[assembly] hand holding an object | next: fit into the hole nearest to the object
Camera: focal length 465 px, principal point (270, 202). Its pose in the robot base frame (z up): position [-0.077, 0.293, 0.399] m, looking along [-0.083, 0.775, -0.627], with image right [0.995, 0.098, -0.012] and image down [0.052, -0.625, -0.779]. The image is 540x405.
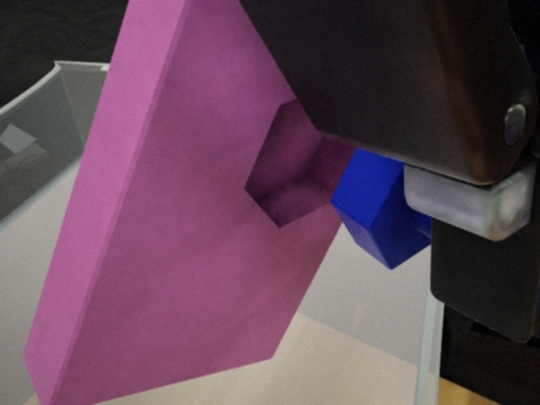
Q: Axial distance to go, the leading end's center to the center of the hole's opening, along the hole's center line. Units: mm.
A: 28.1 mm
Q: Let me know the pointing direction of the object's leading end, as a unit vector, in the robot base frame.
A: [-0.67, 0.74, 0.01]
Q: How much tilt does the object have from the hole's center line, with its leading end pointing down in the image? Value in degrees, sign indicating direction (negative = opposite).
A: 0
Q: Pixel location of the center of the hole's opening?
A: (312, 158)
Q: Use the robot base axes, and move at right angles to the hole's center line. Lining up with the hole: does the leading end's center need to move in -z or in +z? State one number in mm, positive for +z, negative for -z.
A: -10.8
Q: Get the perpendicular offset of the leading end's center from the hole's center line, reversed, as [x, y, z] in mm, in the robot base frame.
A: [-3.7, -3.4, -10.8]
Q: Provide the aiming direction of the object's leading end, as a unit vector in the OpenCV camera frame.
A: [-0.60, -0.50, 0.62]
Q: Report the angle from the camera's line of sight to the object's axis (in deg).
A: 61°
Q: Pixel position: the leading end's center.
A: (399, 164)
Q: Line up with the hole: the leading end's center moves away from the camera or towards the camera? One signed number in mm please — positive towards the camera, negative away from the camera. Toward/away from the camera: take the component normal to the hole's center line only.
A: -3.4
